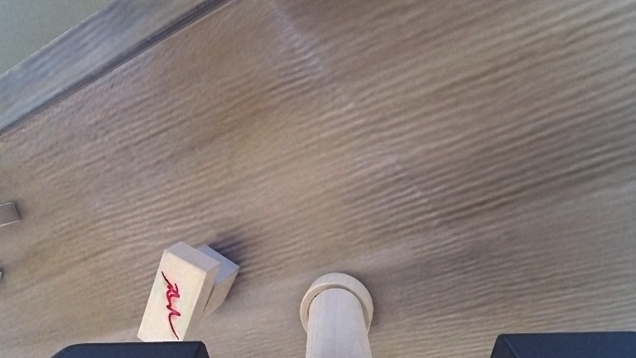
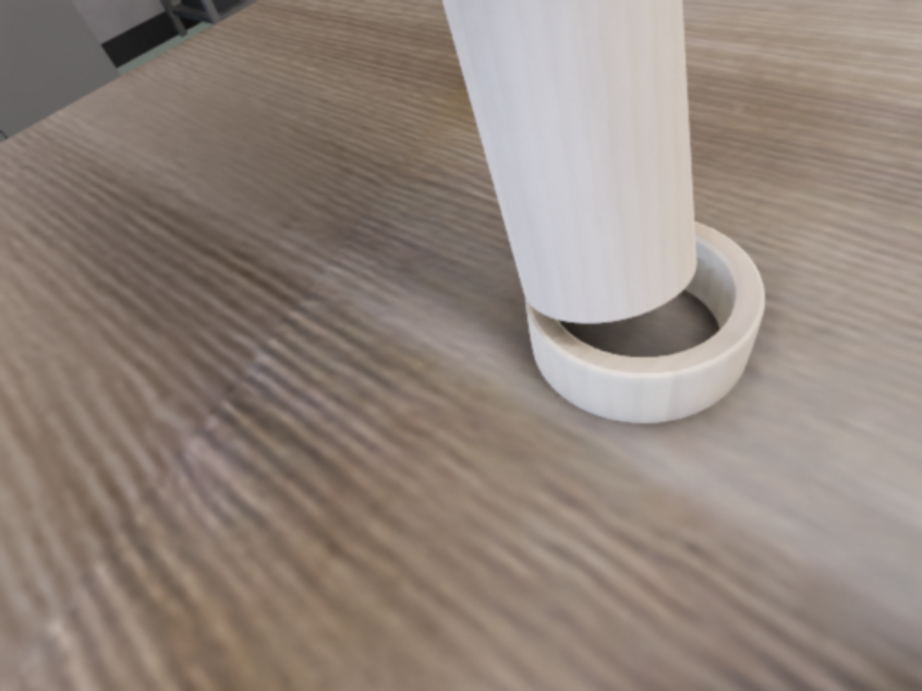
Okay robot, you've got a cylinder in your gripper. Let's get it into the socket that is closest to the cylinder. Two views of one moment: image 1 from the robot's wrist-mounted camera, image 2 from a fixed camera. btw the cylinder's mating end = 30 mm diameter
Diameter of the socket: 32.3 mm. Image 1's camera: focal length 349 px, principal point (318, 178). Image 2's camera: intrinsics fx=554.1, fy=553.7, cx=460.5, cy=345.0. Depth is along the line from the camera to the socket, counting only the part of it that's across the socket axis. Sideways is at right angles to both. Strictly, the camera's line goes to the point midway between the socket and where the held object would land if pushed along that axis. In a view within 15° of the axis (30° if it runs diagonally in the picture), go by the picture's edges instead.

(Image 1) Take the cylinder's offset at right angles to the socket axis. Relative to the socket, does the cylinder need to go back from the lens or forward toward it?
Back from the lens, 6.2 mm.

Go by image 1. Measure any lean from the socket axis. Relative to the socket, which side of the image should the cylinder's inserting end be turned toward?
Right

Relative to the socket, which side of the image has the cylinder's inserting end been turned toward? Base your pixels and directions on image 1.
Left
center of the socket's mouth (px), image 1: (333, 317)
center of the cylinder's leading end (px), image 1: (335, 313)
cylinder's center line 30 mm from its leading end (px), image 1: (337, 346)
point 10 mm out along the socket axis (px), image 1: (329, 326)
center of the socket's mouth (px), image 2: (638, 284)
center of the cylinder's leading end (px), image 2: (605, 271)
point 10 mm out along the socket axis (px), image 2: (641, 243)
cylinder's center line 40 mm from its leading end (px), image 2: (565, 27)
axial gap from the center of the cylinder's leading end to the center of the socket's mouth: 5.3 mm
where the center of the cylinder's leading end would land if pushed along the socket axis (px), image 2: (605, 291)
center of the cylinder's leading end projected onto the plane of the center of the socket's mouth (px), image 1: (337, 308)

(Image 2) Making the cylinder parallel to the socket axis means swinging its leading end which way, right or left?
left

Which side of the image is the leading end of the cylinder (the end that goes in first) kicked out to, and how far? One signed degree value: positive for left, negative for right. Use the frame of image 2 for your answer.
-8.5°
